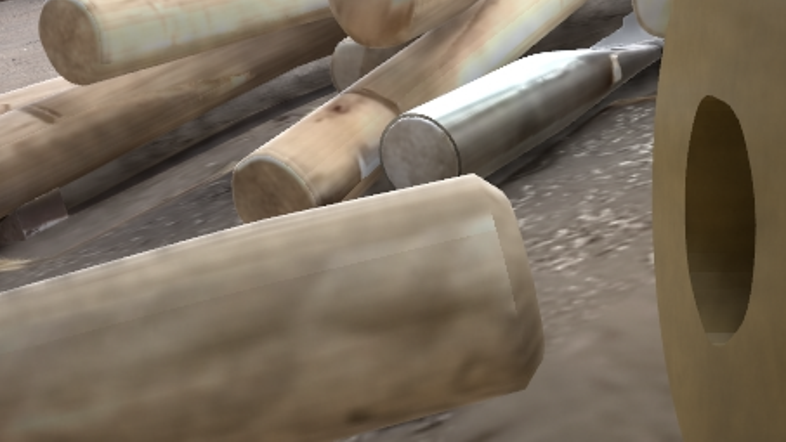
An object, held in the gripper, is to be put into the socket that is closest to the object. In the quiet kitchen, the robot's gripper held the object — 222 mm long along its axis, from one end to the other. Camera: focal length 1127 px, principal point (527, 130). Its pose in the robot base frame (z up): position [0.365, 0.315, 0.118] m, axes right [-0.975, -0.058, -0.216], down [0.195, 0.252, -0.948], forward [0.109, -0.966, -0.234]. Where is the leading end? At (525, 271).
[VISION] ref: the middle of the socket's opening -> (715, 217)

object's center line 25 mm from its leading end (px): (382, 309)
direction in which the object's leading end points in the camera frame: [0.96, -0.23, 0.18]
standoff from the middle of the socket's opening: 28.4 mm
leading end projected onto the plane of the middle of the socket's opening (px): (687, 268)
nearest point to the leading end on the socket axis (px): (537, 219)

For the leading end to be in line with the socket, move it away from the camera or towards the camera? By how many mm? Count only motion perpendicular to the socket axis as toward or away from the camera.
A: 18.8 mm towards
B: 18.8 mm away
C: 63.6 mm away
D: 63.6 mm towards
A

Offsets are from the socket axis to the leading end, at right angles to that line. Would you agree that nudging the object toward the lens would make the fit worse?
No

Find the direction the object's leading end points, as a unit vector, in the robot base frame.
[-0.96, -0.29, -0.03]

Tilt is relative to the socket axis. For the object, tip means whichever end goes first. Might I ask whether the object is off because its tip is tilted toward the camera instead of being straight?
No

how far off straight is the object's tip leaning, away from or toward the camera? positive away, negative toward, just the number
+3°

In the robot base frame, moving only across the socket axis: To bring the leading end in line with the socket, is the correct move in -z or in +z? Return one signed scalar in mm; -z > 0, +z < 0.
-13.6

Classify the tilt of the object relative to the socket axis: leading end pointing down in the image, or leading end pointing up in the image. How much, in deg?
14° up

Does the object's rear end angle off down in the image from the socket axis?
yes

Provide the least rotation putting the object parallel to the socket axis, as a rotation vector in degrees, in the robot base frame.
[4, -12, -7]
